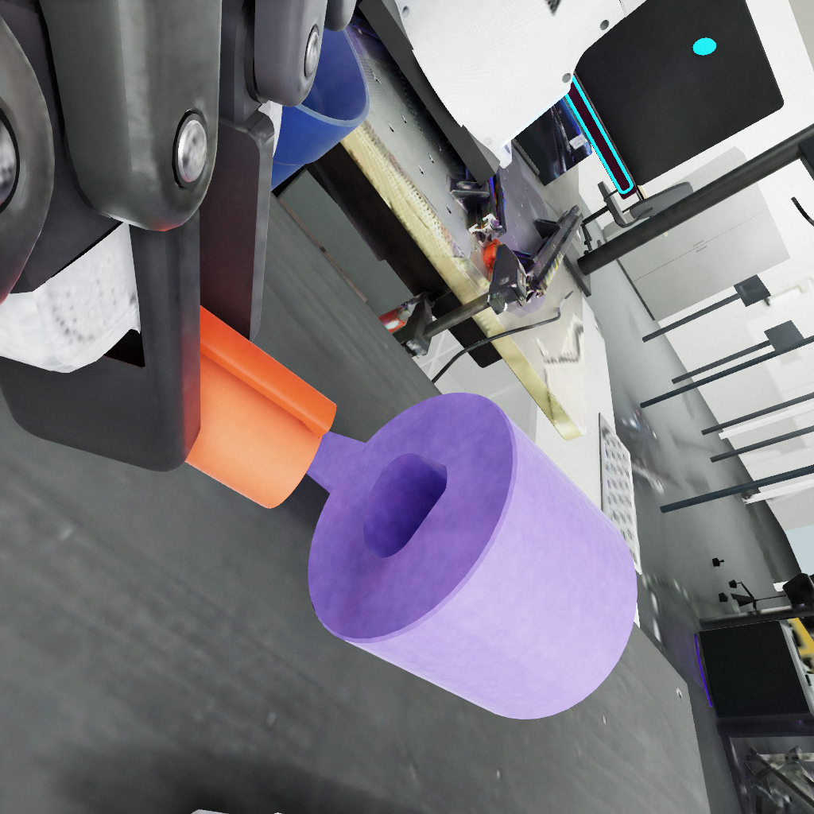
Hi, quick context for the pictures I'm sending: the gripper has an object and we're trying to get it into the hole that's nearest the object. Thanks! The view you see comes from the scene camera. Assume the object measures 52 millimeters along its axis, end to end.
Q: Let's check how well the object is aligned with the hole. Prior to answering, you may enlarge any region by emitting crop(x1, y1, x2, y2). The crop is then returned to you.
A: crop(140, 300, 510, 670)
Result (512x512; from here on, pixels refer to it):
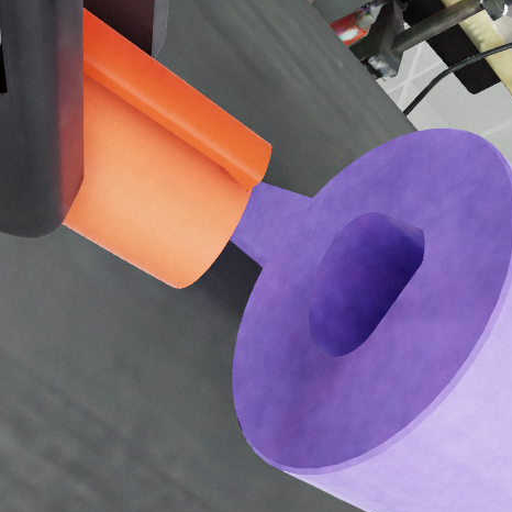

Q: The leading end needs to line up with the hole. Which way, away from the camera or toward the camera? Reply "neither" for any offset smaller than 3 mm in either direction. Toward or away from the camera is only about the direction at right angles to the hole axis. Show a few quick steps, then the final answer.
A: Leading end at [218, 207], hole at [357, 276]
Gap along the axis ≈ 26.4 mm
Pushed straight in, it lands at [360, 306]
Its miss has a component of 18.8 px toward the camera
Scale that way ≈ 3.98 px/mm
Offset = 18.8 / 3.98 = 4.7 mm
Answer: away

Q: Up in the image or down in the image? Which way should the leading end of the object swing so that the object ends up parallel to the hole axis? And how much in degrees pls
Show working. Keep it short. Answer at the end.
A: Leading end at [218, 207]
10 mm back along its center line: [151, 163]
If it were straight, that would be at [153, 162]
The difference has a component of 2.9 px down in the image
At about 8.68 px/mm, that's 2.9 / 8.68 = 0.3 mm
Its tail end leans asin(0.3 / 10) = 2° that way, so its leading end points up in the image
Answer: down, 2°

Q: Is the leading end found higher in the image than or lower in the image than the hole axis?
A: lower

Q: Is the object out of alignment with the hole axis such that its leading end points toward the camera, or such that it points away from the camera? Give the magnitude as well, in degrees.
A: toward, 3°

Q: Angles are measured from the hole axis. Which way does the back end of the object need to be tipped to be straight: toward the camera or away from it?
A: The back end needs to be tipped toward the camera.

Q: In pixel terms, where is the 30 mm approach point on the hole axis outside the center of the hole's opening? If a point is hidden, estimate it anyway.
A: [202, 162]

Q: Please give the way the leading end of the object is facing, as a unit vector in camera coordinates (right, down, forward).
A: [0.70, 0.56, 0.45]

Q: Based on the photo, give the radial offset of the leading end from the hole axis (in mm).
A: 5.8 mm
